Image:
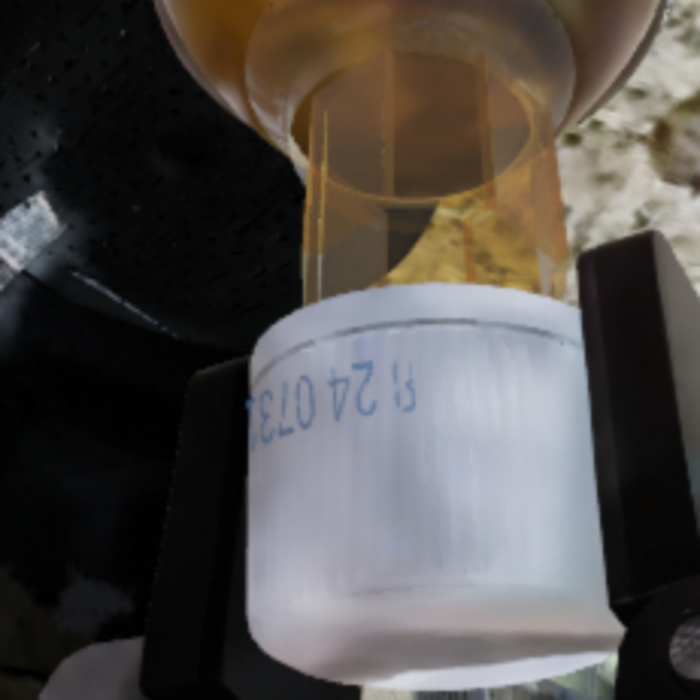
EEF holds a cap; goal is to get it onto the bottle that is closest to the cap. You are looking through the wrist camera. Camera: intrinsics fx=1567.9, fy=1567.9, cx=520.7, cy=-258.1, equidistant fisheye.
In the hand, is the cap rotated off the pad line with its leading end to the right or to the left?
Right
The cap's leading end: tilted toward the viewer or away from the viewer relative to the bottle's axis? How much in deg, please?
Toward, 15°
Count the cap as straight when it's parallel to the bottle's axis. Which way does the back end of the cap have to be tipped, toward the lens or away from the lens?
Toward the lens
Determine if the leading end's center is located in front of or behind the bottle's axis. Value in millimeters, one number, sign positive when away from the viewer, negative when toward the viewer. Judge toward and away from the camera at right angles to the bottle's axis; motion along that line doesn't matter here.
-4.9
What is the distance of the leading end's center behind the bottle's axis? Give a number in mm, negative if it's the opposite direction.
-4.9
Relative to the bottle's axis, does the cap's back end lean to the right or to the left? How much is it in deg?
Right, 1°
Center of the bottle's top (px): [434, 293]
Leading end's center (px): [435, 368]
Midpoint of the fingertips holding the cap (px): [463, 364]
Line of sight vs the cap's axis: 64°
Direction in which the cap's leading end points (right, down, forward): [-0.07, -0.65, 0.75]
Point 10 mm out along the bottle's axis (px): [435, 374]
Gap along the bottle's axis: 13.7 mm
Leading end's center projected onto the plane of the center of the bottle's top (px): [432, 256]
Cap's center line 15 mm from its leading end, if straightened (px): [438, 510]
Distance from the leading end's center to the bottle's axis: 4.9 mm
